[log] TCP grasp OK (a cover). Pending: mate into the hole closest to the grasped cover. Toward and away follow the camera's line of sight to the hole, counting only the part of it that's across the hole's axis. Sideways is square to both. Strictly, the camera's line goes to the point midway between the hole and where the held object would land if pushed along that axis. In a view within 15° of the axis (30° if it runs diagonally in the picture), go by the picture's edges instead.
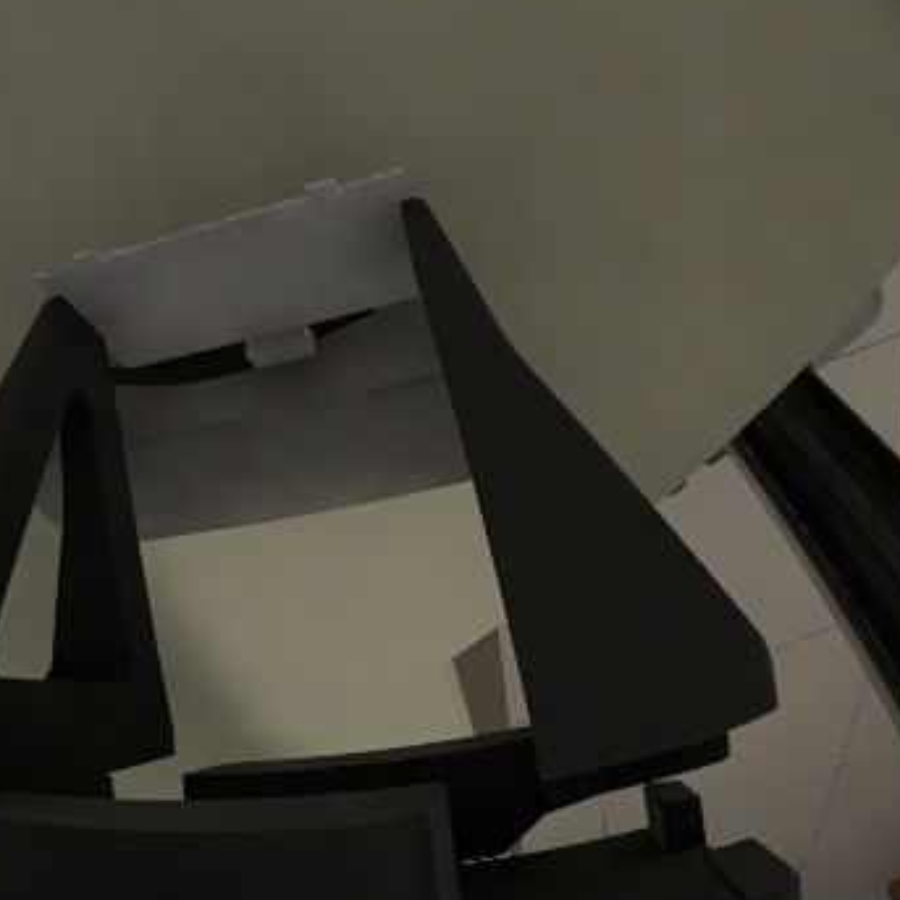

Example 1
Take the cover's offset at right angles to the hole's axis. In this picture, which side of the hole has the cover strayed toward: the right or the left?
It has strayed toward the right.

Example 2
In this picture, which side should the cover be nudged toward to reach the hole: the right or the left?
It should be nudged toward the left.

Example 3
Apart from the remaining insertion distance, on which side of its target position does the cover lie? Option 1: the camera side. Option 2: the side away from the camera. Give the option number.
1

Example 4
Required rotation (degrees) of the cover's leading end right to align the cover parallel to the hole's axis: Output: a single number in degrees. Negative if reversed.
-5

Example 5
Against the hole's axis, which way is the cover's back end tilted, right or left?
left

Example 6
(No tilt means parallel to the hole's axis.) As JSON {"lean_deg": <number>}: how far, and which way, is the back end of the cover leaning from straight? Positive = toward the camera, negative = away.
{"lean_deg": 10}

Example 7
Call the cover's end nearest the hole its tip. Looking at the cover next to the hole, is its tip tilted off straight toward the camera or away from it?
Its tip is tilted off away from the camera.

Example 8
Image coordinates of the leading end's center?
(285, 349)

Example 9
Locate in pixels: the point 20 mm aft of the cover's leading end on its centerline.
(244, 291)

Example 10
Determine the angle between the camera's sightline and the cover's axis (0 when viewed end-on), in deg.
34

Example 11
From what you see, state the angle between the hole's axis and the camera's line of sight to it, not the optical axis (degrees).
47

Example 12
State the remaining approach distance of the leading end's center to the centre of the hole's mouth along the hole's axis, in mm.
4.4 mm

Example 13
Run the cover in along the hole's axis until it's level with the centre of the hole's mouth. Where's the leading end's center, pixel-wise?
(293, 364)

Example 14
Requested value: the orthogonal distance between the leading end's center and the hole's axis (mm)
17.2
